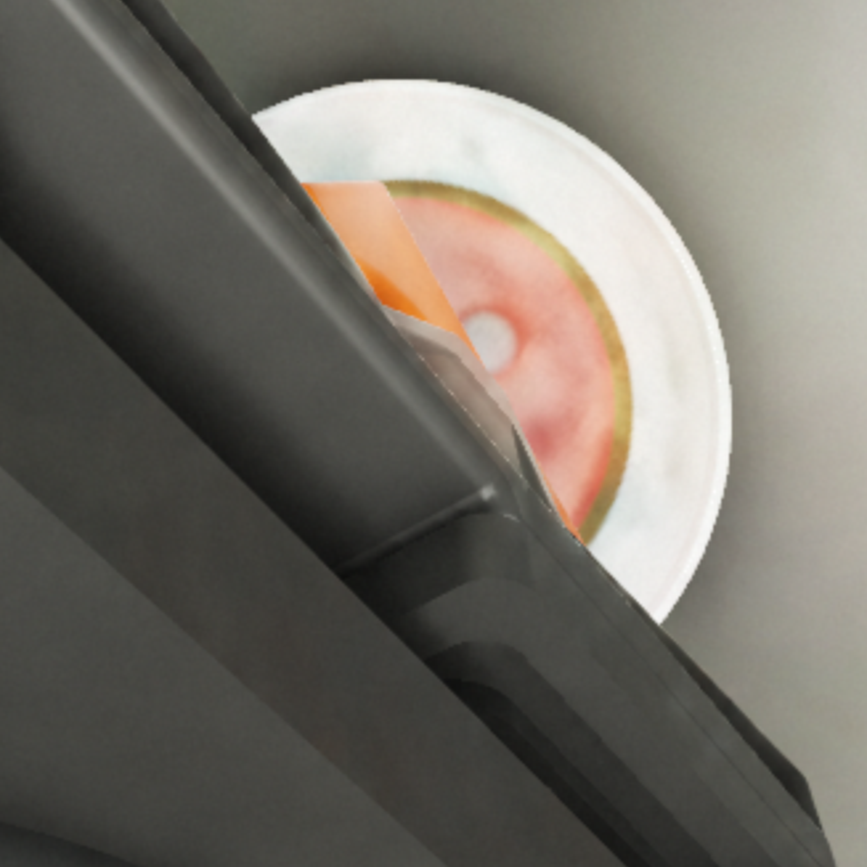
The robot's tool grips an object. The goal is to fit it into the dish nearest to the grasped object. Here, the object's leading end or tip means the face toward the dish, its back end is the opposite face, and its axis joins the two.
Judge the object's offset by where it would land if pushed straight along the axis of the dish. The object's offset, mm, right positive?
1.8 mm
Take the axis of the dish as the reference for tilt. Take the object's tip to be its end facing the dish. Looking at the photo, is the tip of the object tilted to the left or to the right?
To the right.
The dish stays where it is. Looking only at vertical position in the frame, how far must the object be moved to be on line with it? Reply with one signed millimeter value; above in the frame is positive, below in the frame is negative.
+2.8 mm
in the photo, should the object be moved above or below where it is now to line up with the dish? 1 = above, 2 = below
1
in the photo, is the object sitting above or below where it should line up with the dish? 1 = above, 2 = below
2
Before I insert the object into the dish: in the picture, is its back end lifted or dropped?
Dropped
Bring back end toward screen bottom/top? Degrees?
Toward screen top, 4°
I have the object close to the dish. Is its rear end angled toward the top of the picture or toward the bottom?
Bottom
